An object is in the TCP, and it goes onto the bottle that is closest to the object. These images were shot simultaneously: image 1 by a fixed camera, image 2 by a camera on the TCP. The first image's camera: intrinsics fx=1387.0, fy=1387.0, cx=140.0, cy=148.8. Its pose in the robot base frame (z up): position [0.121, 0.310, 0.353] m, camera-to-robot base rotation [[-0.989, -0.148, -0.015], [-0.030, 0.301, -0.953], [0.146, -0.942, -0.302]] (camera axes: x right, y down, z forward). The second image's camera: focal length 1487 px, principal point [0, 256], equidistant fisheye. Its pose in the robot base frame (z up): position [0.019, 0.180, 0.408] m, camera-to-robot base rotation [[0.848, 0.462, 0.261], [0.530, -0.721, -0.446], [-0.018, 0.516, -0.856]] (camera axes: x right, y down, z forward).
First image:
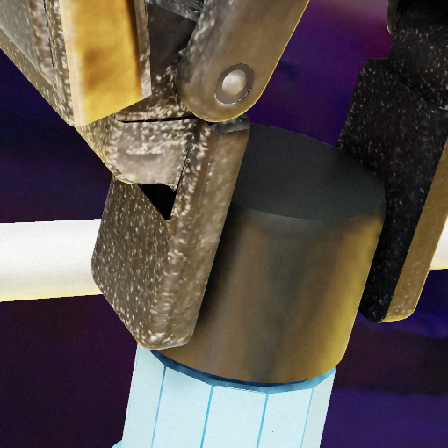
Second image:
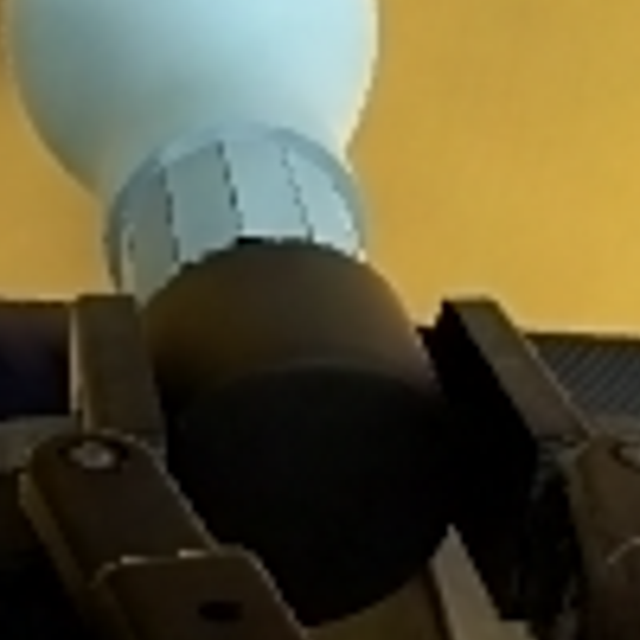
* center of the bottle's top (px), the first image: [236, 344]
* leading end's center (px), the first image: [231, 318]
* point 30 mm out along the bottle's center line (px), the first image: [269, 167]
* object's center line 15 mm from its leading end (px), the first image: [250, 235]
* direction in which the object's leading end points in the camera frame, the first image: [-0.18, 0.91, 0.37]
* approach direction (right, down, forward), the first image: [-0.15, 0.94, 0.30]
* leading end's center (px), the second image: [268, 376]
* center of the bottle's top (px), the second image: [259, 347]
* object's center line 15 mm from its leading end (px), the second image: [287, 445]
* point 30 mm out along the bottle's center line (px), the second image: [294, 507]
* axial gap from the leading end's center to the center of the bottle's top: 3.7 mm
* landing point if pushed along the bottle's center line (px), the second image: [264, 359]
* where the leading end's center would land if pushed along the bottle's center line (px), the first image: [227, 339]
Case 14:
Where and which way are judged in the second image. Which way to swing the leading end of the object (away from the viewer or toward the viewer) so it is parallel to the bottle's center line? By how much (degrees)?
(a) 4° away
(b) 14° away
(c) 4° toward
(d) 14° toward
c
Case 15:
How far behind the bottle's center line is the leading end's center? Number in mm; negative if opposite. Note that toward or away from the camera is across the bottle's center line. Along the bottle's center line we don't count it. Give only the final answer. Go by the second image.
+1.8
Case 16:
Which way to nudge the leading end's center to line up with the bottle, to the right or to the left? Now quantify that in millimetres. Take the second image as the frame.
left, 0.2 mm
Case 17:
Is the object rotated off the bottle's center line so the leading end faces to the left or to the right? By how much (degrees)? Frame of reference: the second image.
left, 2°
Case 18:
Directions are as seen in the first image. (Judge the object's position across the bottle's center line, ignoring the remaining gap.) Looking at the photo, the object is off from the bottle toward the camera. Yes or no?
No
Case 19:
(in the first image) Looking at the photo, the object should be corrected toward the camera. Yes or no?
Yes
